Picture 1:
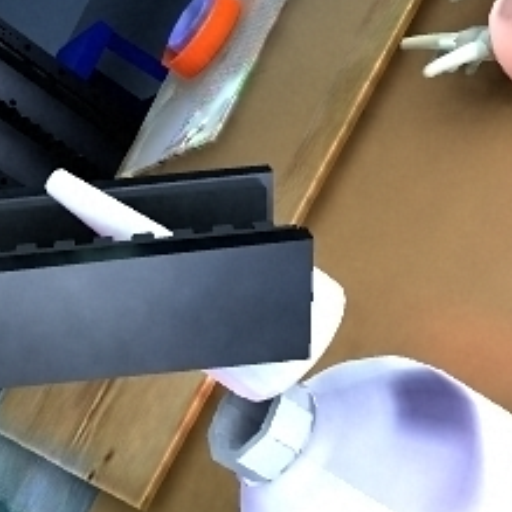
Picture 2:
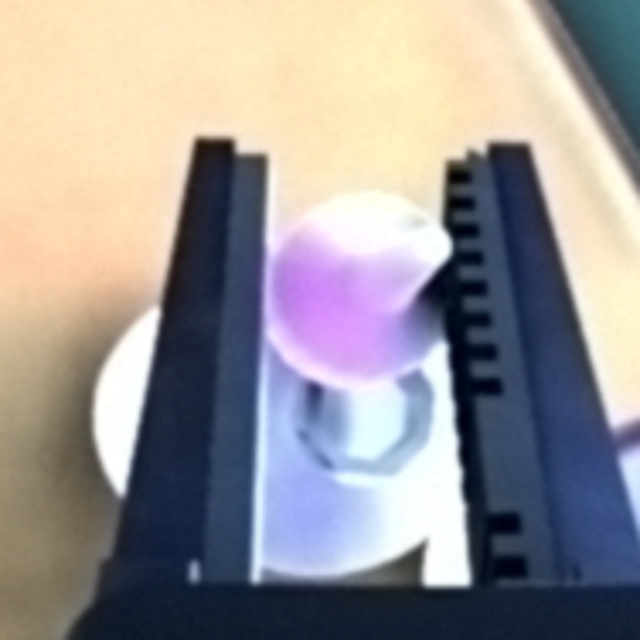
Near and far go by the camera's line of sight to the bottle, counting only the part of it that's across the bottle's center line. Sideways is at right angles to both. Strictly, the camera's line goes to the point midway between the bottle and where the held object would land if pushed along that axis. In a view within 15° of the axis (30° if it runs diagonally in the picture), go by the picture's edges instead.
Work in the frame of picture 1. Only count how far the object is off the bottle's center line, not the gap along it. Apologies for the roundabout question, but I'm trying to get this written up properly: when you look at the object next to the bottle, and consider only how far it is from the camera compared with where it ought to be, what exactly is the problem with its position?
It's too close to the camera
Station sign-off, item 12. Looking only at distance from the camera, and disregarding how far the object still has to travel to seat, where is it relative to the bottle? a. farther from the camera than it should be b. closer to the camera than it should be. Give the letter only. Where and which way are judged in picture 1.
b
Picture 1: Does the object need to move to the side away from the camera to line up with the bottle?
Yes
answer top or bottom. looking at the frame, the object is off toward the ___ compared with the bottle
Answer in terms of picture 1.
top
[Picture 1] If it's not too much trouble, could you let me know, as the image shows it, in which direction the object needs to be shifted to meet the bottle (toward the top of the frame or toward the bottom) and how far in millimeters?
Toward the bottom of the frame, 10.2 mm
